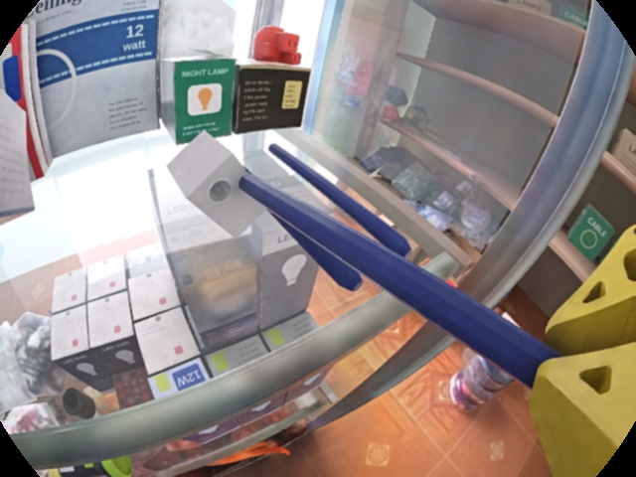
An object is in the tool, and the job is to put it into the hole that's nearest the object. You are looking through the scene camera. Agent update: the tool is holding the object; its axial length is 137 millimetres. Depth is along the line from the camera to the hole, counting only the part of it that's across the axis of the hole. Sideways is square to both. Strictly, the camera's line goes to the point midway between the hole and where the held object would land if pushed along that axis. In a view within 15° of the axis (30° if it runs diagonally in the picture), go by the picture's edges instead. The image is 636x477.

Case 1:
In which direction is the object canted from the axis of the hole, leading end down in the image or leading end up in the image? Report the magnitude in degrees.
5.8° down

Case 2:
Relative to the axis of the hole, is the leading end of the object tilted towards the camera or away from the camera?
Away

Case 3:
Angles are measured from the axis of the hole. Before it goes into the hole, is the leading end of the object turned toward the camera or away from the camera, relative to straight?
away

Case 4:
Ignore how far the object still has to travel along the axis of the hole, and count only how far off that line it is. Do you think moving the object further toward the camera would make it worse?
No

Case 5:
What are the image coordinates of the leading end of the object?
(247,182)

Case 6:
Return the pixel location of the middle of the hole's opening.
(220,191)

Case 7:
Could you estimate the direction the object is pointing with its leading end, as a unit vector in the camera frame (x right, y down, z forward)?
[-0.69, -0.46, 0.56]

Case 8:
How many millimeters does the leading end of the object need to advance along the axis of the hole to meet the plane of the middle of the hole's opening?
2.0 mm

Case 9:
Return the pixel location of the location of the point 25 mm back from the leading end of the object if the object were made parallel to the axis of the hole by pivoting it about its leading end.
(283,215)

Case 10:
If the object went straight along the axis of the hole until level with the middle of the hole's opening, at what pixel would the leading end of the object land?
(244,180)
